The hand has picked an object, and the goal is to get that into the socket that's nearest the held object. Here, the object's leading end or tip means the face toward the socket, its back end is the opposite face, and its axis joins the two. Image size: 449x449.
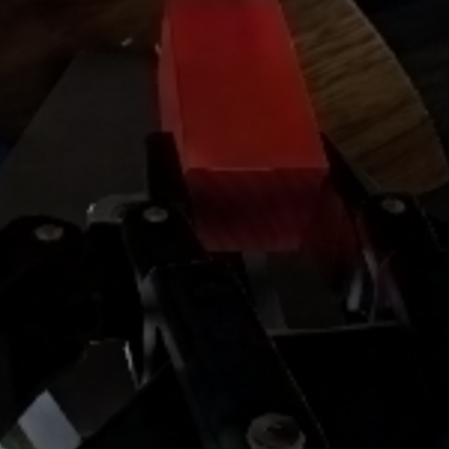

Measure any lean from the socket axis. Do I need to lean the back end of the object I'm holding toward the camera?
No.
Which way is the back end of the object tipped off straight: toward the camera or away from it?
The back end is tipped toward the camera.
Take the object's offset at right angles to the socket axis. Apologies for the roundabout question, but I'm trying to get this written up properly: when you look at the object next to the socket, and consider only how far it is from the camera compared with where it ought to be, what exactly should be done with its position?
Move it closer to the camera
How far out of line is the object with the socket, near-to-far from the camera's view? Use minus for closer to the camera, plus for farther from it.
+5.5 mm
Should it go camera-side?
Yes.
